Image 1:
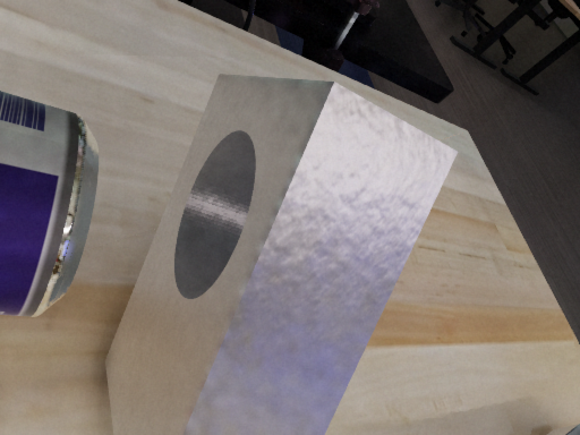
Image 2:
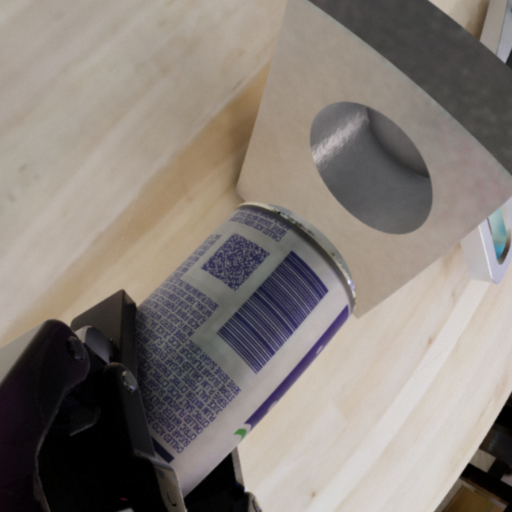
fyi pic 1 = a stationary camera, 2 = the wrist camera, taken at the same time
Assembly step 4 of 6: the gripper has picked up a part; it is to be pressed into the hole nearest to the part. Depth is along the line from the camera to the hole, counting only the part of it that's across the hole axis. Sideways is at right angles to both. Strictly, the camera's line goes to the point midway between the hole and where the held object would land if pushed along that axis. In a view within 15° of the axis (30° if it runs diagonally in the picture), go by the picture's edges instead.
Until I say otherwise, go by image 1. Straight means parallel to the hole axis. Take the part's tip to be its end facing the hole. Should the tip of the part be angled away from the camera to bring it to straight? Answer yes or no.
no

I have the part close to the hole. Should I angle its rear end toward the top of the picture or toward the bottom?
Top

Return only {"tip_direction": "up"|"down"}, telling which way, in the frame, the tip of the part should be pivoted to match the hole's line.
{"tip_direction": "down"}

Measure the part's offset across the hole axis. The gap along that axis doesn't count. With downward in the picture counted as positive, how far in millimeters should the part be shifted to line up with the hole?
-12 mm
